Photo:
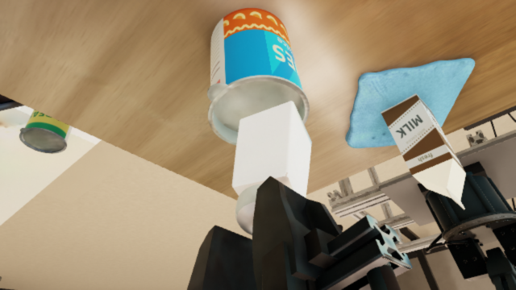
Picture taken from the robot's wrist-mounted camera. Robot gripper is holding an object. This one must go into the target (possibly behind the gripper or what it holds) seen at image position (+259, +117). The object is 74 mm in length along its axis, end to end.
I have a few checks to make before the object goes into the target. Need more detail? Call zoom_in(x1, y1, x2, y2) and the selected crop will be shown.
zoom_in(170, 0, 420, 250)
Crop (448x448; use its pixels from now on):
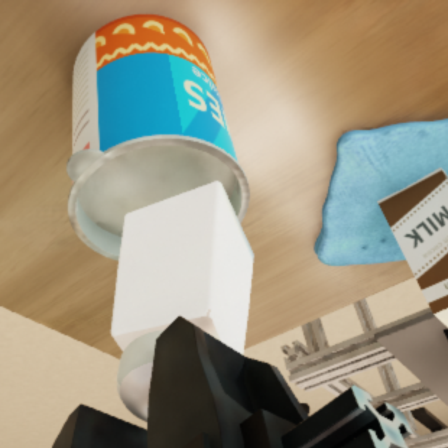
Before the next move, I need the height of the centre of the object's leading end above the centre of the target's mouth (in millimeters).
15 mm
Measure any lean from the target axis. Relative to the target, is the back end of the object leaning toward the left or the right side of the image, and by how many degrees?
Toward the left side, 9 degrees
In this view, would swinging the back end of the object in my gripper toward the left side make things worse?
Yes
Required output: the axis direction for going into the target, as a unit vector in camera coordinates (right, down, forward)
[-0.09, -0.79, 0.61]
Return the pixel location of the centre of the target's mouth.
(159, 209)
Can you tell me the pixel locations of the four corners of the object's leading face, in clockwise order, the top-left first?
(119, 212), (223, 178), (254, 255), (157, 282)
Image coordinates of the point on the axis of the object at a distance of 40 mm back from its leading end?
(180, 312)
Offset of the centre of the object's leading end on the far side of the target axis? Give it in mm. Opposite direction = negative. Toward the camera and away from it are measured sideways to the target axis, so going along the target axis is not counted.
-2
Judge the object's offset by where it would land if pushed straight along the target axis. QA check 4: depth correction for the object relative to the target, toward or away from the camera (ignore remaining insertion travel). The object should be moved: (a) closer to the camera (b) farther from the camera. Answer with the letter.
b
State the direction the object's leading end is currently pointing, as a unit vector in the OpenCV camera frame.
[0.10, -0.60, 0.80]
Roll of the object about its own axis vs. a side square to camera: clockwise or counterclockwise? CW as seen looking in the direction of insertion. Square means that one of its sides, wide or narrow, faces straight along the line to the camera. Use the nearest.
counterclockwise
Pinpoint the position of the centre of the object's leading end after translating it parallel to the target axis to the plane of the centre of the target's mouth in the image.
(182, 202)
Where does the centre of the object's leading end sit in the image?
(187, 234)
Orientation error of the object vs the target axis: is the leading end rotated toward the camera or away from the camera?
away
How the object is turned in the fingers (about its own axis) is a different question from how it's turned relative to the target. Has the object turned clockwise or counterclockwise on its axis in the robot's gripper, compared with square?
clockwise
